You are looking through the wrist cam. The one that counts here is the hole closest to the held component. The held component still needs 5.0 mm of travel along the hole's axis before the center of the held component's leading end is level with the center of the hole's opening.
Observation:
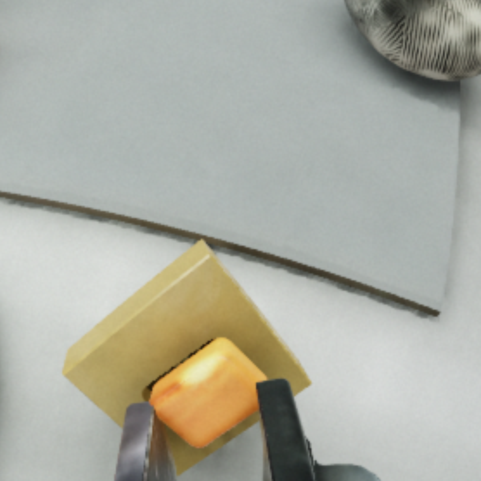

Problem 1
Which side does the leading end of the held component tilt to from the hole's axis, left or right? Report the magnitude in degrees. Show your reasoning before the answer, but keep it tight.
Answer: Leading end at [208, 381]
10 mm back along its center line: [211, 398]
If it were straight, that would be at [214, 404]
The difference has a component of 2.4 px left
At about 4.69 px/mm, that's 2.4 / 4.69 = 0.5 mm
Its back end leans asin(0.5 / 10) = 3° that way, so its leading end points right
Answer: right, 3°

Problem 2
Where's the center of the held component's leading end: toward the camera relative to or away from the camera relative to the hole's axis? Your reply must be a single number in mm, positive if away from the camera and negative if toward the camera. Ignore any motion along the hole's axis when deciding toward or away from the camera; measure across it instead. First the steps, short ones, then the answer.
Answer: Leading end at [208, 381], hole at [204, 388]
Gap along the axis ≈ 5.0 mm
Pushed straight in, it lands at [206, 370]
Its miss has a component of 16.5 px toward the camera
Scale that way ≈ 3.57 px/mm
Offset = 16.5 / 3.57 = 4.6 mm
Answer: -4.6

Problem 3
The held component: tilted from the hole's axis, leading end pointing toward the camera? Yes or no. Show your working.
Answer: If it were straight, the held component would be seen about 31° from end-on
It's seen about 22° from end-on
Its back end leans 31 - 22 = 9° toward the camera, so its leading end points away from the camera
Answer: no
